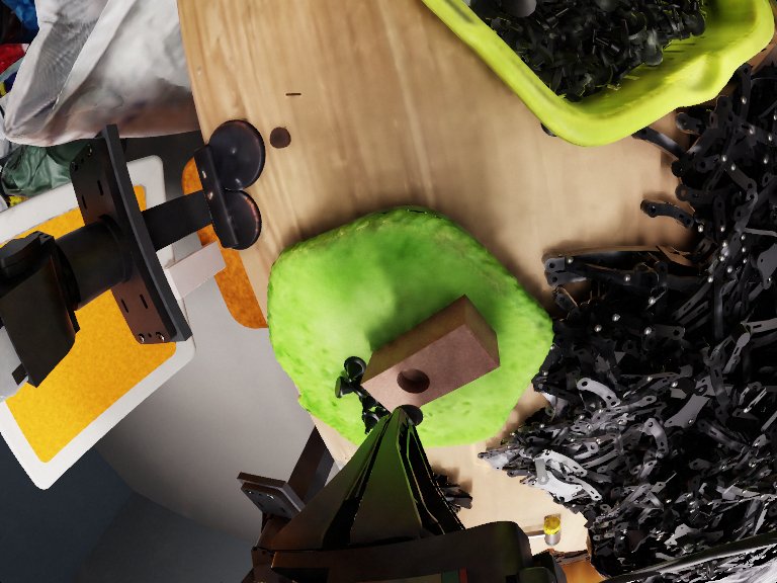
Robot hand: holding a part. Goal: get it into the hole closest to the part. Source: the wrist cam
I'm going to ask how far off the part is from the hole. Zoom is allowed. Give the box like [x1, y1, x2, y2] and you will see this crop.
[360, 340, 470, 450]
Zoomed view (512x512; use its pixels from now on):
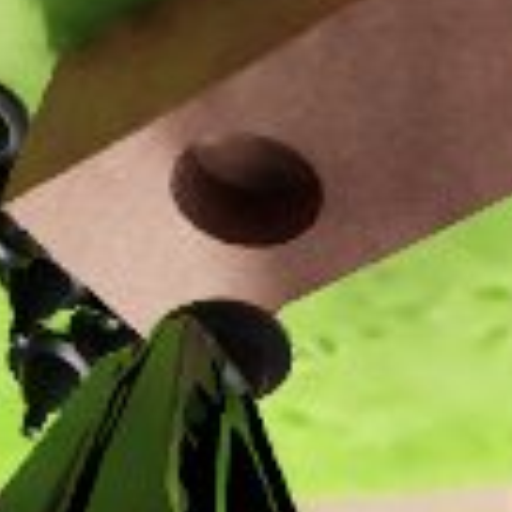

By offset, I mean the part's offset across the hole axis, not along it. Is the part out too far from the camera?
Yes

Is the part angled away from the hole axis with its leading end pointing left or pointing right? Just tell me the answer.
left
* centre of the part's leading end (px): (218, 343)
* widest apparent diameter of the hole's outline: 156 px
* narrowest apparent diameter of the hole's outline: 113 px
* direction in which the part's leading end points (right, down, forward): [0.05, -0.44, 0.90]
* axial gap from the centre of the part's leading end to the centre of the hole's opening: 20.7 mm
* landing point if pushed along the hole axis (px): (247, 214)
